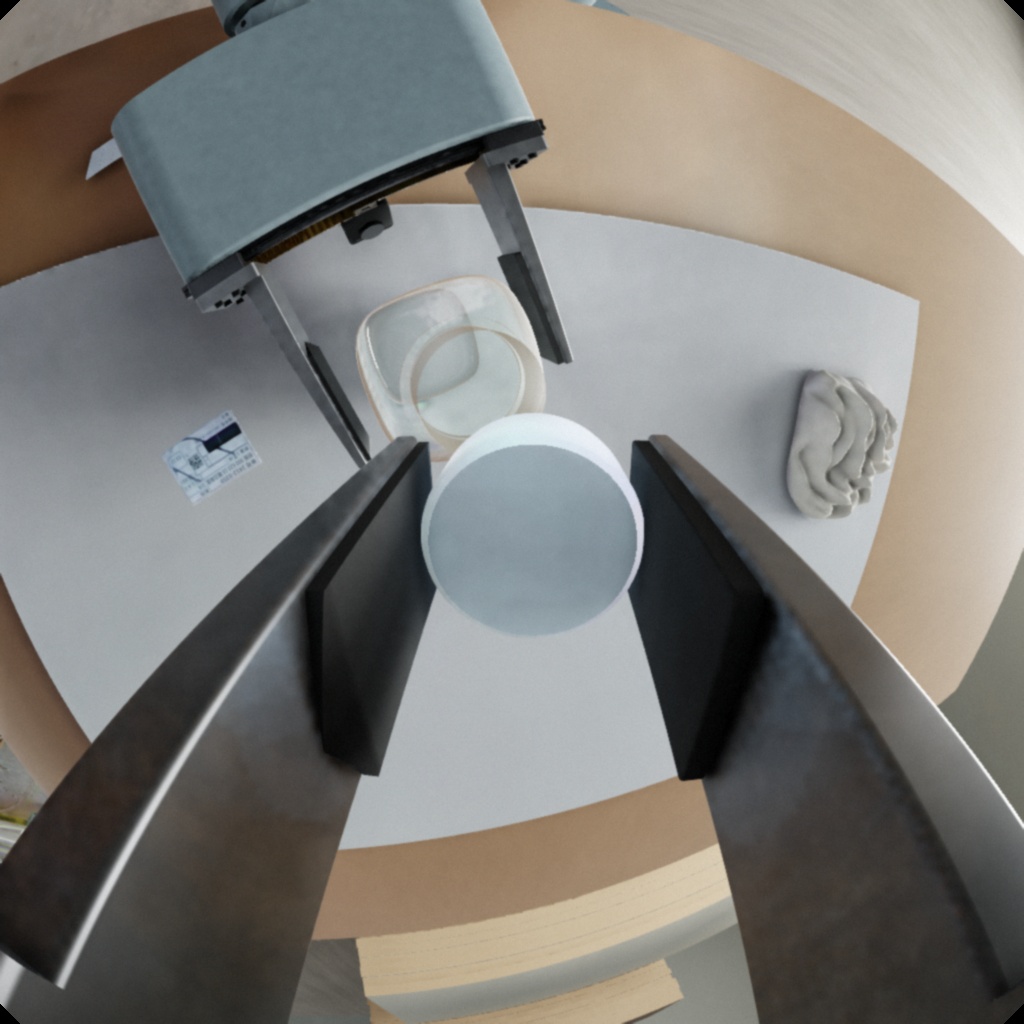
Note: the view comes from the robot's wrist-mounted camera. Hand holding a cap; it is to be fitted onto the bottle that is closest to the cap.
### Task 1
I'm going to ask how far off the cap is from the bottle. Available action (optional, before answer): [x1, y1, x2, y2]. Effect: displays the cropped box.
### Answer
[330, 230, 740, 640]
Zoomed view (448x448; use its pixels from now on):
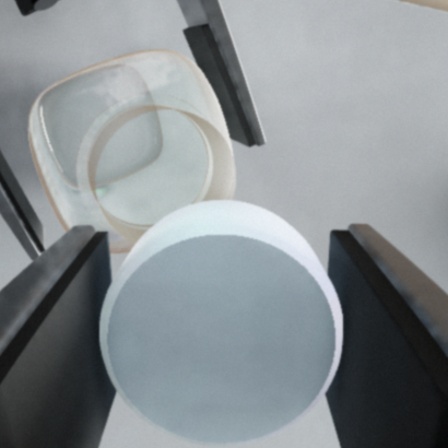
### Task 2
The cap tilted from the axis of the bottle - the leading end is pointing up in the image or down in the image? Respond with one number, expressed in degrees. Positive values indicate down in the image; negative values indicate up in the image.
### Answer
4
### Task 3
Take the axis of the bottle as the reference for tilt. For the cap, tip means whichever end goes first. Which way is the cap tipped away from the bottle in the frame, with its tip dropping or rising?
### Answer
dropping
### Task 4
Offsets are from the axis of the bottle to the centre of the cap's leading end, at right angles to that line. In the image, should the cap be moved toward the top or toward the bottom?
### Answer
Top
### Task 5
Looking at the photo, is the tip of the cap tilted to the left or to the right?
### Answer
To the right.
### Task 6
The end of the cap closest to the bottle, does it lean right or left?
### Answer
It leans right.
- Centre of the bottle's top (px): x=167, y=180
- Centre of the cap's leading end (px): x=222, y=301
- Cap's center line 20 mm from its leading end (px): x=221, y=346
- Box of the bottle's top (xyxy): [95, 109, 236, 248]
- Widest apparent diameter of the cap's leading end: 202 px
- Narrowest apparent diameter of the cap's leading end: 190 px
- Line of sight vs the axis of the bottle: 16 deg
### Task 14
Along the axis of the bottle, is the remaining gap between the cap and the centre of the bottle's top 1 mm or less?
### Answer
No
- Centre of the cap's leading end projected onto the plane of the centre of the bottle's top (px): x=180, y=249
